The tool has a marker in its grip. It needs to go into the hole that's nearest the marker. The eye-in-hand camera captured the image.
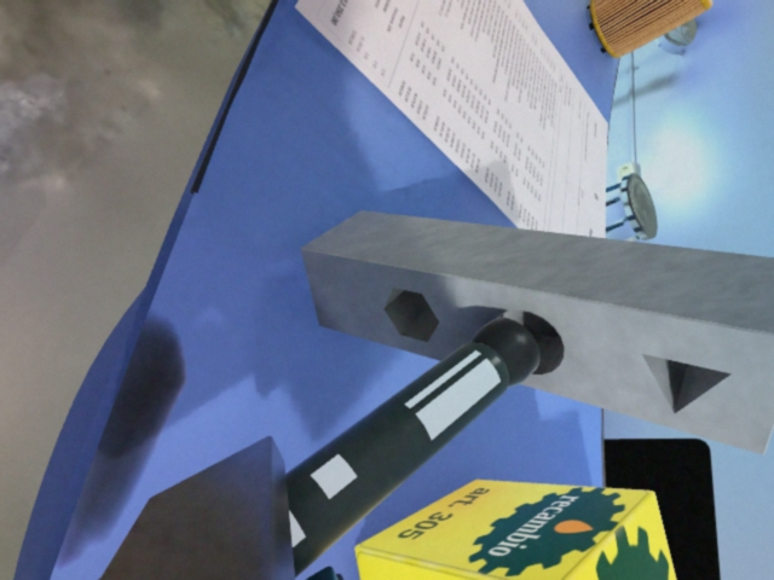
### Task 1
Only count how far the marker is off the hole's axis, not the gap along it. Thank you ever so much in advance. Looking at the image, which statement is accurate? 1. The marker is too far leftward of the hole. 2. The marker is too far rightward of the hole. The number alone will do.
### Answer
1
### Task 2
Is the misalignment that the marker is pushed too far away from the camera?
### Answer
No
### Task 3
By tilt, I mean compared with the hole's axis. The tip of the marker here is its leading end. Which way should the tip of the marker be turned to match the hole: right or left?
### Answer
Left
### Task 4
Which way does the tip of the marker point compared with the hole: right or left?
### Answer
Right
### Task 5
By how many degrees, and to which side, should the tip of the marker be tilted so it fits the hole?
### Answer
11.4° to the left
